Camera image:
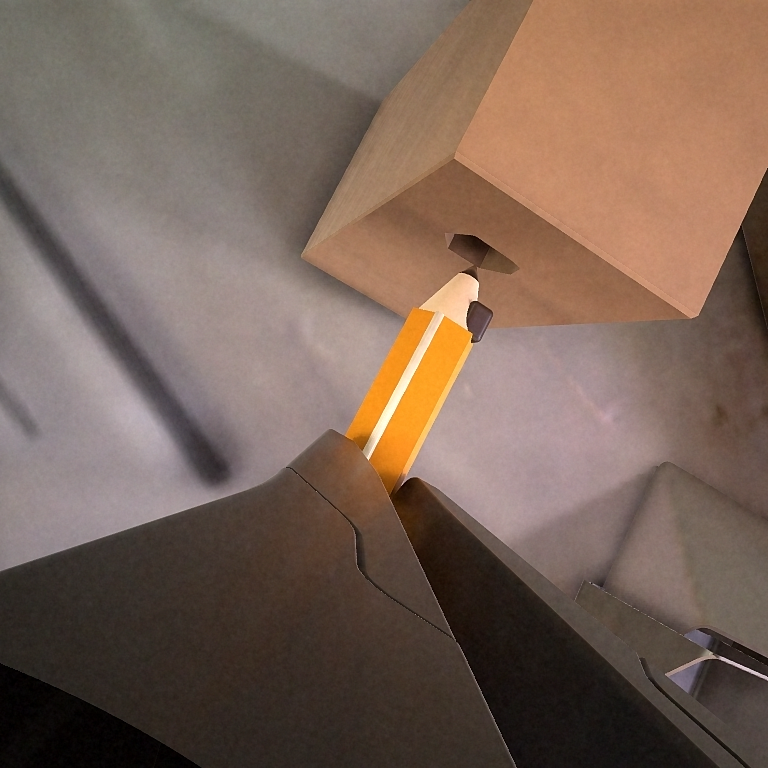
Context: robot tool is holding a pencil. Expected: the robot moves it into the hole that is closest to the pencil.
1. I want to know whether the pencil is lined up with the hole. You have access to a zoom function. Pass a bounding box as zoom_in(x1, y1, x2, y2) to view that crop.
zoom_in(290, 230, 630, 570)
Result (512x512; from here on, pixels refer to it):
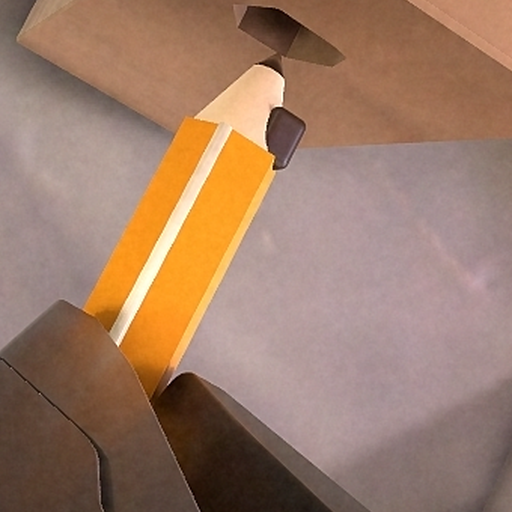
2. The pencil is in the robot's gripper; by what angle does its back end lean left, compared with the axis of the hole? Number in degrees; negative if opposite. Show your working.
Leading end at [280, 50]
30 mm back along its center line: [127, 344]
If it were straight, that would be at [131, 347]
The difference has a component of 4.7 px left
At about 11.46 px/mm, that's 4.7 / 11.46 = 0.4 mm
Its back end leans asin(0.4 / 30) = 1° that way, so its leading end points right
So: 1
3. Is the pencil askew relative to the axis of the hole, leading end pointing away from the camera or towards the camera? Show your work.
If it were straight, the pencil would be seen about 73° from end-on
It's seen about 69° from end-on
Its back end leans 73 - 69 = 4° towards the camera, so its leading end points away from the camera
So: away
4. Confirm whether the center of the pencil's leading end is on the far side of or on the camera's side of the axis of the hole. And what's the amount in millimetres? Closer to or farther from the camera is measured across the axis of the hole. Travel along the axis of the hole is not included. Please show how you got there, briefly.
Leading end at [280, 50], hole at [285, 36]
Gap along the axis ≈ 1.4 mm
Pushed straight in, it lands at [287, 37]
Its miss has a component of 0.6 px away from the camera
Scale that way ≈ 3.48 px/mm
Offset = 0.6 / 3.48 = 0.2 mm
So: far side, 0.2 mm
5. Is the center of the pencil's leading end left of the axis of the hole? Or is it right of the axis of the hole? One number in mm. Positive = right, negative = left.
0.2
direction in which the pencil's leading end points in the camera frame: [0.46, -0.87, 0.16]
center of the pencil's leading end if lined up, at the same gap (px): [278, 49]
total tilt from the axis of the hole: 4 degrees
